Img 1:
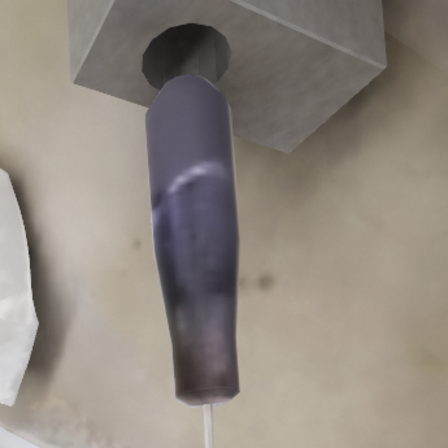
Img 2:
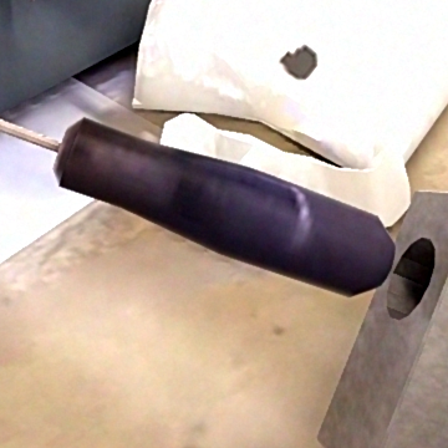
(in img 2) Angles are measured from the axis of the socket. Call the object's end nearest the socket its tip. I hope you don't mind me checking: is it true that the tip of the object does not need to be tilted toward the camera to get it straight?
Yes
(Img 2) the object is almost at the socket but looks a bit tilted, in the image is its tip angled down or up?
its tip is angled up.
